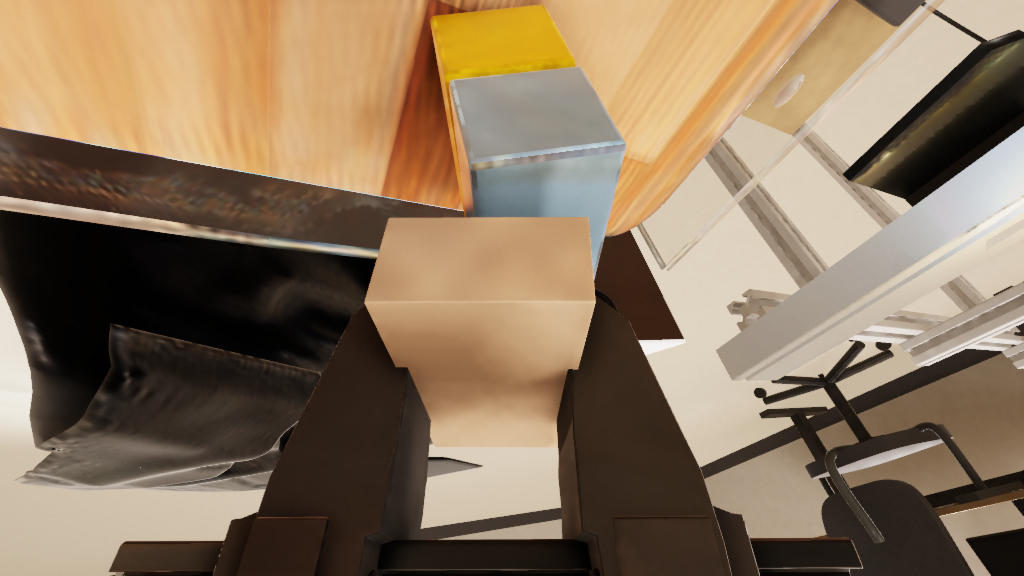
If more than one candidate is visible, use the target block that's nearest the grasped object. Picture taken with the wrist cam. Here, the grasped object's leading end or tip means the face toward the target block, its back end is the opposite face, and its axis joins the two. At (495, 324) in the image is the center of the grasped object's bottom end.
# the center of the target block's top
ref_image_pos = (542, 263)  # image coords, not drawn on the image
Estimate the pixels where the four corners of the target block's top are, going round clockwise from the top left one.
(467, 164), (631, 141), (586, 322), (487, 340)
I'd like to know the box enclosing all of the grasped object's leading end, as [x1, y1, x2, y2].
[387, 215, 589, 386]
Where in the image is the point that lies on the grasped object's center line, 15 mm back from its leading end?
(493, 396)
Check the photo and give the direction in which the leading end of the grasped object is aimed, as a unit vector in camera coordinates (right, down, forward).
[0.01, -0.80, 0.59]
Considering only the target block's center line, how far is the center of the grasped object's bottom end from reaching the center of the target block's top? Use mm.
15.2 mm
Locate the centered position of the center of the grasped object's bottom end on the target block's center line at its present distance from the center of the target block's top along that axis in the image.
(560, 319)
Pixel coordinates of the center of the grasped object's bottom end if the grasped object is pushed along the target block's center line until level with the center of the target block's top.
(483, 266)
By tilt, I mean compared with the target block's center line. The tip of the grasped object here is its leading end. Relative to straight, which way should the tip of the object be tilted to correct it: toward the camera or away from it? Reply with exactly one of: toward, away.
toward
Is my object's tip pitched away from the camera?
Yes.
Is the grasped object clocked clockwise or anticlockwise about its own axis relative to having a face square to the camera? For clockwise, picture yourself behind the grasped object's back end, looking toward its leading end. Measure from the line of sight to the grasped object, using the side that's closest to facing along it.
Anticlockwise
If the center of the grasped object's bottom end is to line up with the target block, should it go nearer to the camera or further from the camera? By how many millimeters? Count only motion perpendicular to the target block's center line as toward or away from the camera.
Further, 4.6 mm
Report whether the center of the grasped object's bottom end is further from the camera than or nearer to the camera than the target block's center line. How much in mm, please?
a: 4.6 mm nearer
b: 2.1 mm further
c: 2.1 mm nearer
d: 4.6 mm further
a
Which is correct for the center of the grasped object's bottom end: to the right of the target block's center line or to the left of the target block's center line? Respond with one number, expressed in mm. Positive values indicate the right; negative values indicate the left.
-12.9
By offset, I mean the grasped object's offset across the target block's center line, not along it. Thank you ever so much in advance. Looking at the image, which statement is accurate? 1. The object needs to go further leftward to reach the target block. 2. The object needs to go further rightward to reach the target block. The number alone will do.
2
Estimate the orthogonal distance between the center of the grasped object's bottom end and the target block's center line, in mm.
13.7 mm
